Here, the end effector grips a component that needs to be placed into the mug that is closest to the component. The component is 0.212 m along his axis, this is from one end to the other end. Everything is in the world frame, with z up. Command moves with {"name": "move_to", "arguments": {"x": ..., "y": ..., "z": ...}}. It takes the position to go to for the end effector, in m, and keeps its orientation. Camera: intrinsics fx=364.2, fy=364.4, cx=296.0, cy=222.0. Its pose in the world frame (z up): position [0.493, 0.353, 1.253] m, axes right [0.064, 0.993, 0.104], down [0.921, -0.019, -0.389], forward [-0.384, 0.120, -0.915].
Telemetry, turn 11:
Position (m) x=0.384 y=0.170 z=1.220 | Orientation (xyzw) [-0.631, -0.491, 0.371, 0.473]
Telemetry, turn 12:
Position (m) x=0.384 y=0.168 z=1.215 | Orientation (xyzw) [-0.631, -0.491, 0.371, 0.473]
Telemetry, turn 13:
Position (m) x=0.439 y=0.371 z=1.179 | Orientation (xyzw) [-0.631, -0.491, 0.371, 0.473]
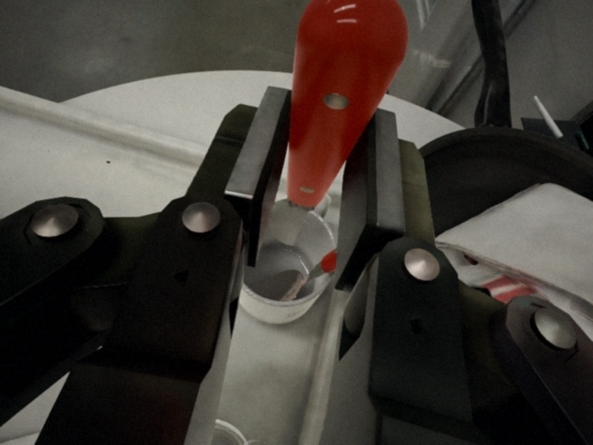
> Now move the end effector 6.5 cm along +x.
{"name": "move_to", "arguments": {"x": 0.504, "y": 0.371, "z": 1.179}}
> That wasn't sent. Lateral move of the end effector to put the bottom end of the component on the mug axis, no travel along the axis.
{"name": "move_to", "arguments": {"x": 0.439, "y": 0.370, "z": 1.179}}
